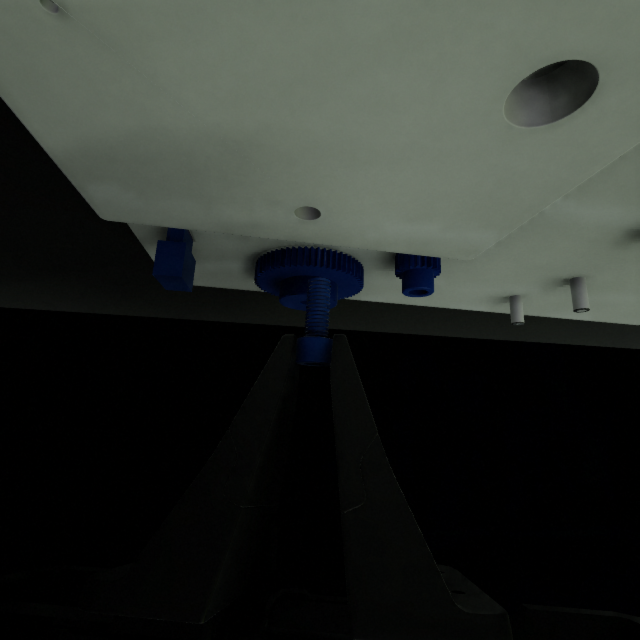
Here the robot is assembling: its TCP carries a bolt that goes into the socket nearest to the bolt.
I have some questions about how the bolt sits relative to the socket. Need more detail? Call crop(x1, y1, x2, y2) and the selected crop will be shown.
crop(230, 170, 430, 370)
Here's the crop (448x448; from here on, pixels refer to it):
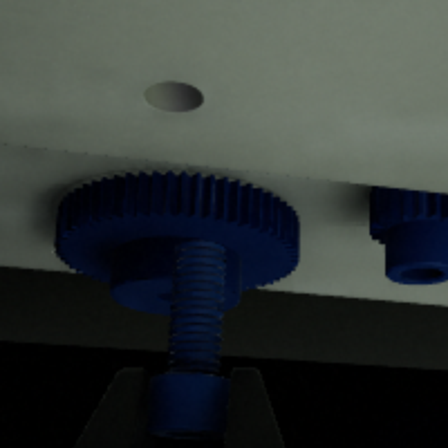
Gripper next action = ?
Move the bolt 5.3 mm left and 4.3 mm to the near side. Then slide it straight in.
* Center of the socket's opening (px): [173, 98]
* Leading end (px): [200, 249]
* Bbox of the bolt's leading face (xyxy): [173, 240, 226, 258]
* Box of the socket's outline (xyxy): [144, 82, 202, 113]
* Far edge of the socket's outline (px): [173, 113]
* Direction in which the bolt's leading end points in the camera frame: [0.05, -0.97, 0.23]
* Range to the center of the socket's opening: 13.2 cm
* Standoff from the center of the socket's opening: 22.9 mm
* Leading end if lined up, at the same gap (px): [165, 237]
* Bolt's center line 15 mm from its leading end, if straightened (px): [196, 344]
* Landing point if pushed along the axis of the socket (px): [206, 114]
